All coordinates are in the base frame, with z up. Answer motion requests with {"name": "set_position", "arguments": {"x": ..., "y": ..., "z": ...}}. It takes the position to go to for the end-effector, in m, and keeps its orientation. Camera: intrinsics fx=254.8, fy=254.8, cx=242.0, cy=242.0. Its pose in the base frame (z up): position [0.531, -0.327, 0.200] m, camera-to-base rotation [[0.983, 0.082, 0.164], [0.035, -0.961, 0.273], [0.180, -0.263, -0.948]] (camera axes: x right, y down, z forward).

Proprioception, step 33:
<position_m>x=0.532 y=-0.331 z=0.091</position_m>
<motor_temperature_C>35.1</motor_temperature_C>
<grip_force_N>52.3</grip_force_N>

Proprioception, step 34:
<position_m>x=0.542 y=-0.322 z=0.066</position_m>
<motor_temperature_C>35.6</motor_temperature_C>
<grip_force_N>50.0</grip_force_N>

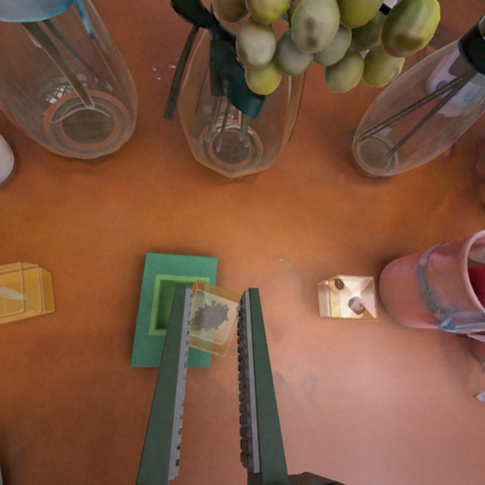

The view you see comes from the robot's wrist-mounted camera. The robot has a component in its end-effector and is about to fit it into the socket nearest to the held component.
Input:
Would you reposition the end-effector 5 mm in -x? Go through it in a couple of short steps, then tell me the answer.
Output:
Now at x=0.542 y=-0.322 z=0.066
Move by x=-0.005 y=0.000 z=0.000
x: 0.542 - 0.005 = 0.537
y: -0.322 + 0.000 = -0.322
z: 0.066 + 0.000 = 0.066
Final answer: {"name": "set_position", "arguments": {"x": 0.537, "y": -0.322, "z": 0.066}}

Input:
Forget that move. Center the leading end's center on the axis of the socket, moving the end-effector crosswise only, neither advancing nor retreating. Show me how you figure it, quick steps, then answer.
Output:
Now at x=0.542 y=-0.322 z=0.066
Move by x=-0.018 y=0.004 z=0.000
x: 0.542 - 0.018 = 0.524
y: -0.322 + 0.004 = -0.318
z: 0.066 + 0.000 = 0.066
Final answer: {"name": "set_position", "arguments": {"x": 0.524, "y": -0.318, "z": 0.066}}
